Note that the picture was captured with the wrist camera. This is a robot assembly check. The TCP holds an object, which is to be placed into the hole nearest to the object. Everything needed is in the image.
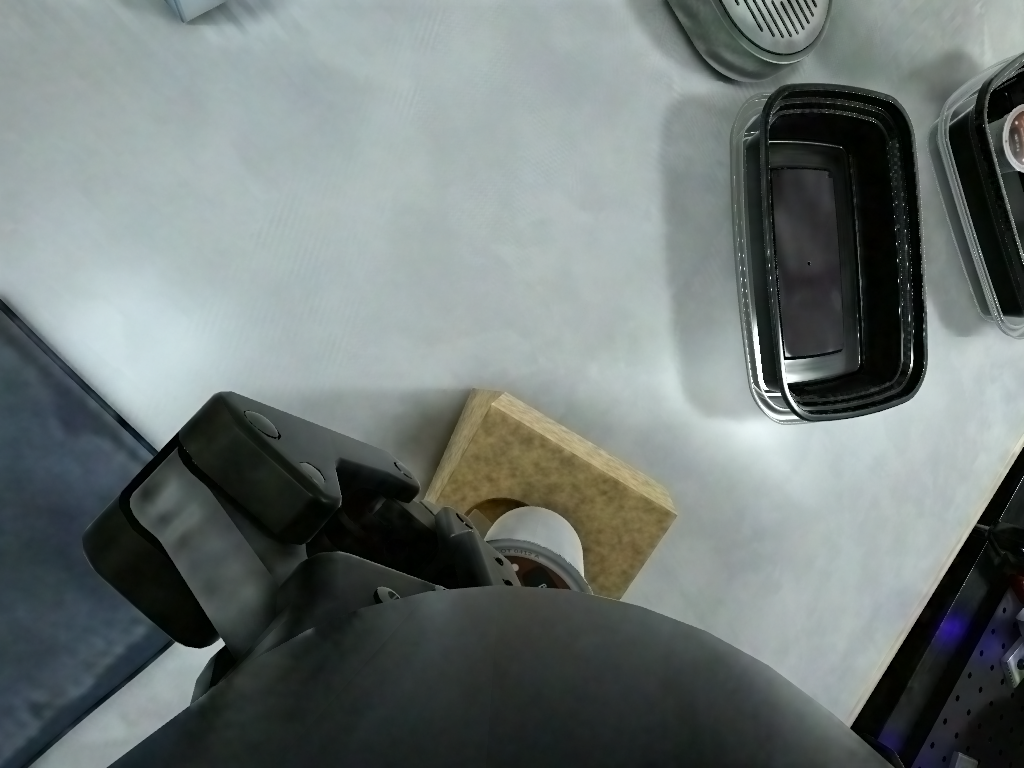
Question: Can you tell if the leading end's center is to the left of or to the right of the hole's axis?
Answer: Right

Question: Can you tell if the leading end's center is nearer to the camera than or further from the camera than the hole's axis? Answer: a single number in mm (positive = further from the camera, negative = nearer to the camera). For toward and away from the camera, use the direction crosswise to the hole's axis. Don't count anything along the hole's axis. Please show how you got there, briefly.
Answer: Leading end at (533, 551), hole at (503, 548)
Gap along the axis ≈ 19.1 mm
Pushed straight in, it lands at (539, 531)
Its miss has a component of 27.9 px nearer to the camera
Scale that way ≈ 2.24 px/mm
Offset = 27.9 / 2.24 = 12.5 mm
So: -12.5
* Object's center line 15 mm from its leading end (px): (528, 571)
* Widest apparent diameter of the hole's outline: 107 px
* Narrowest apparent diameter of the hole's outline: 98 px
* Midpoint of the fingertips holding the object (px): (523, 598)
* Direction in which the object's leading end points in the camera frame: [0.17, -0.14, 0.97]
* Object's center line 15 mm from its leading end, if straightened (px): (528, 570)
